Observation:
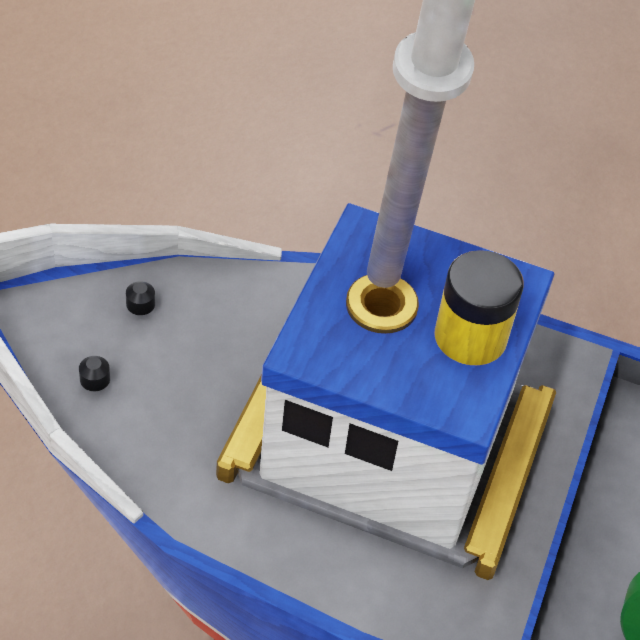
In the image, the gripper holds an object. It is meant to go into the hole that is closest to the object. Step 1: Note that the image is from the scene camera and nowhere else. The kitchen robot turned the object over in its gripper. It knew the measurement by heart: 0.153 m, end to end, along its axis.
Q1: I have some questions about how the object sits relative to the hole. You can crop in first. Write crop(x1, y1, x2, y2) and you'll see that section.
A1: crop(300, 170, 450, 320)
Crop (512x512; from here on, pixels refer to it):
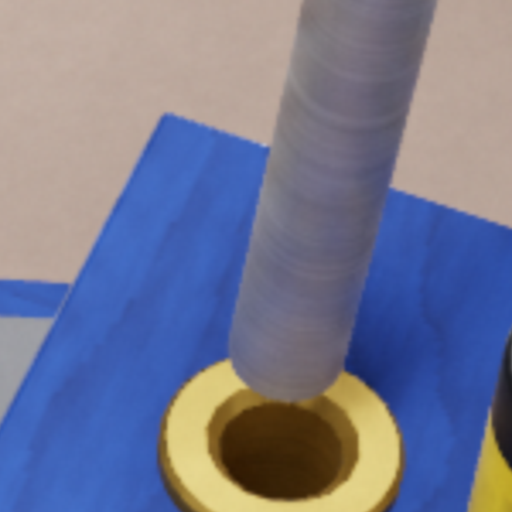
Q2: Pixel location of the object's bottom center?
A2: [282, 365]
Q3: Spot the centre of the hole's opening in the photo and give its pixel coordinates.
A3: [282, 442]
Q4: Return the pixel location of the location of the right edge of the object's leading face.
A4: [336, 376]
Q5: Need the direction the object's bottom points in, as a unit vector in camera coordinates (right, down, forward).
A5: [-0.09, 0.51, 0.86]
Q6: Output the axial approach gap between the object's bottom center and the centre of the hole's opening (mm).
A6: 4.5 mm
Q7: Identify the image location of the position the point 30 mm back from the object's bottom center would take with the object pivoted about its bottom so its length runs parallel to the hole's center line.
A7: [335, 61]
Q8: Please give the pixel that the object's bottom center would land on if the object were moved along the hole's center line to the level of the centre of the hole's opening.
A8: [275, 407]
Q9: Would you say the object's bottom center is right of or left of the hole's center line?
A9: Left
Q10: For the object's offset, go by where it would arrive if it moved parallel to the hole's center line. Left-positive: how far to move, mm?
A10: -0.9 mm
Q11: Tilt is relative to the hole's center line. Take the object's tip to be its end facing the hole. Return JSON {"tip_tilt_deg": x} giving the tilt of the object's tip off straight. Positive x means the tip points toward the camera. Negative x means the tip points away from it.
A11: {"tip_tilt_deg": -7.2}
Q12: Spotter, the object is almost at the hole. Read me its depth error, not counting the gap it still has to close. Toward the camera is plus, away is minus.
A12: -3.0 mm
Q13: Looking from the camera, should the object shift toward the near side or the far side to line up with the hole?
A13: Near side
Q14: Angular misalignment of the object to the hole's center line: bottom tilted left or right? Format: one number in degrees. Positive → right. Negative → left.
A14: -2.0
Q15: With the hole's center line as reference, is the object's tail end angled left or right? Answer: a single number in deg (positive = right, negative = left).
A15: 2.0
